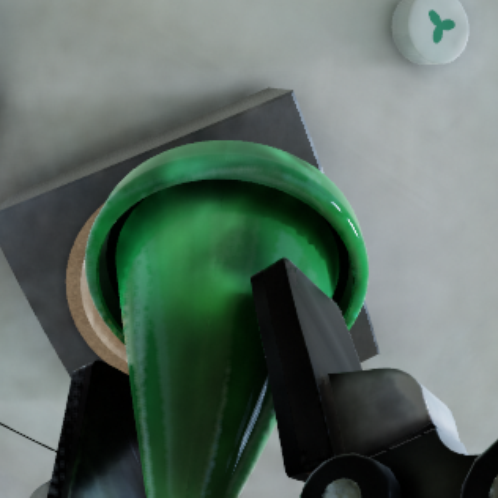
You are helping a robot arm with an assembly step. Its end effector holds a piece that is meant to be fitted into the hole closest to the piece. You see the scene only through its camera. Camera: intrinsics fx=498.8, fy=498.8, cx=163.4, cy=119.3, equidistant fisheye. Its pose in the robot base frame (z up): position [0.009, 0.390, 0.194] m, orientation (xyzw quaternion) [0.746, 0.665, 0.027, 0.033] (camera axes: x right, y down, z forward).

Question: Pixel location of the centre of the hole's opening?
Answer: (186, 290)

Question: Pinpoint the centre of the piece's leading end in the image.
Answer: (226, 266)

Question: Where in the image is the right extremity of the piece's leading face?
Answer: (363, 253)

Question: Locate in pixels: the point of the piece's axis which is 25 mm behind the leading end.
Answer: (217, 333)

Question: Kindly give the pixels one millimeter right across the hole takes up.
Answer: 3.0

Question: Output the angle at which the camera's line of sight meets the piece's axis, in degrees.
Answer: 36.4

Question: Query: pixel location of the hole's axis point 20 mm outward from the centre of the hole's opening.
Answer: (188, 318)

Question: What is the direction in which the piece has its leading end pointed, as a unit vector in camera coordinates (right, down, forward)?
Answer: [0.18, -0.33, 0.93]

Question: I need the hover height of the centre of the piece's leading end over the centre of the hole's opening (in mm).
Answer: 35.3

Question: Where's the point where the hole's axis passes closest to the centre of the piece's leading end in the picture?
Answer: (191, 343)

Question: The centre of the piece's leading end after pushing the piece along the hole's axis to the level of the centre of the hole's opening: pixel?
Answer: (214, 226)

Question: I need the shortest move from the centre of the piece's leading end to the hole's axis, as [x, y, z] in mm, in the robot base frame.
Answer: [21.9, -11.4, 0.0]

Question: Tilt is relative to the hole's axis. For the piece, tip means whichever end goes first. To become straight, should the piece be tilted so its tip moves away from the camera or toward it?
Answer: It should be tilted so its tip moves away from the camera.

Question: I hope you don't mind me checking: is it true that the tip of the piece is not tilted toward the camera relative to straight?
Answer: No

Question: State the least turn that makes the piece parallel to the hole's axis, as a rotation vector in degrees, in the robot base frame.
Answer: [-12, -13, 0]

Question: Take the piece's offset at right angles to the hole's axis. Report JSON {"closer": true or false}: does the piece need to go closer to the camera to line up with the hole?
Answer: {"closer": false}

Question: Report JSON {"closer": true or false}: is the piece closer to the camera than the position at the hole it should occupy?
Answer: {"closer": true}

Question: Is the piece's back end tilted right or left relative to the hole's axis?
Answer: left

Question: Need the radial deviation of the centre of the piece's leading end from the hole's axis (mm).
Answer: 24.6
